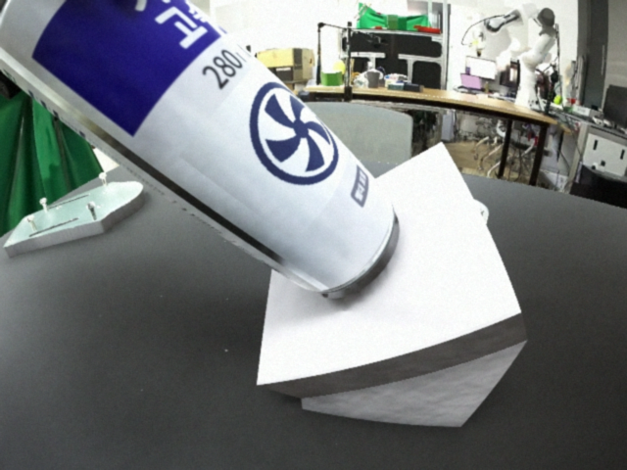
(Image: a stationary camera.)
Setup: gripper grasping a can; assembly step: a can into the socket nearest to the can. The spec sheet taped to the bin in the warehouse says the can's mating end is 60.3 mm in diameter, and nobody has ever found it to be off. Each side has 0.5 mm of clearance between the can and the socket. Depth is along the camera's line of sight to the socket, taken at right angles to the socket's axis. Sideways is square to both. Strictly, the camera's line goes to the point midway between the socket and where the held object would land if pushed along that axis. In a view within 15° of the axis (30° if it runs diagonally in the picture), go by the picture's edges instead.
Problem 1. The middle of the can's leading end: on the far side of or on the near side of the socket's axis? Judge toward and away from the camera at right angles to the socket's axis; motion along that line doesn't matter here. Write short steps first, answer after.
Leading end at (342, 237), socket at (348, 245)
Gap along the axis ≈ 14.3 mm
Pushed straight in, it lands at (359, 253)
Its miss has a component of 12.7 px to the near side
Scale that way ≈ 1.25 px/mm
Offset = 12.7 / 1.25 = 10.2 mm
=> near side

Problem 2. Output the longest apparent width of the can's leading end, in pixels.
121 px

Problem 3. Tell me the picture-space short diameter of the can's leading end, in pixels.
75 px

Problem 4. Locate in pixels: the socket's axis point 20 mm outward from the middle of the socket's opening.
(325, 224)
